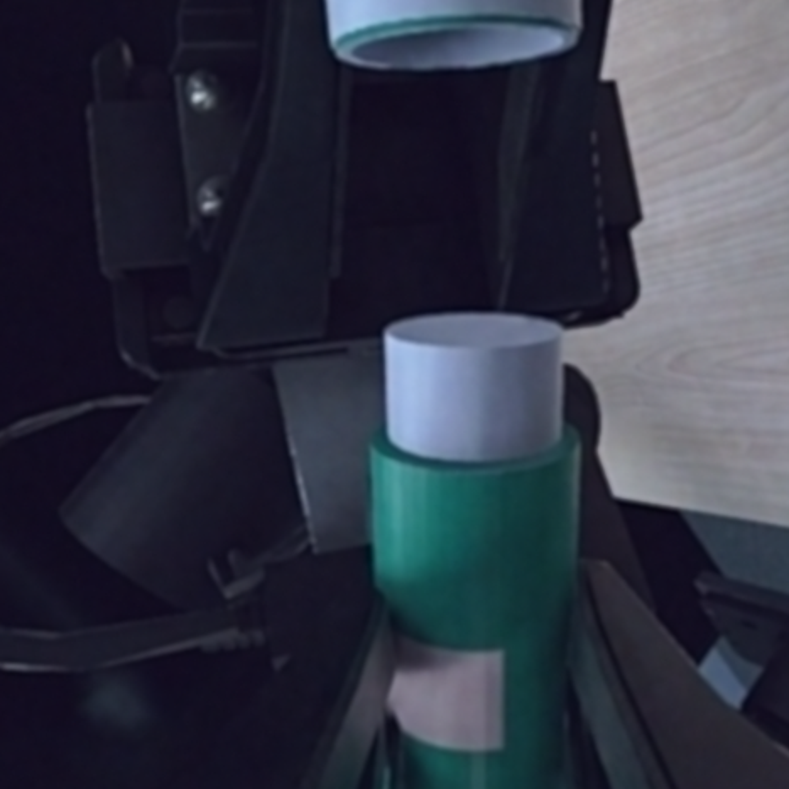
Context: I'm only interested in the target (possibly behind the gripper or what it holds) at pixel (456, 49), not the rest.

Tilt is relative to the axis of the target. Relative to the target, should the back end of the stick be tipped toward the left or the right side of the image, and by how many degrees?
Toward the right side, 3 degrees
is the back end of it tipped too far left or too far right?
left
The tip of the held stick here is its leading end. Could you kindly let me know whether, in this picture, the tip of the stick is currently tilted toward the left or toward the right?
The tip is tilted toward the right.
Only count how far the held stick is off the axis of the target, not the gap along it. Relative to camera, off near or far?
Far
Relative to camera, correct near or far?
Near
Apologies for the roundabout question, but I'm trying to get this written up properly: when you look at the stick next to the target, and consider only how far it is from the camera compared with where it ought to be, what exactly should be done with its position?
Move it closer to the camera
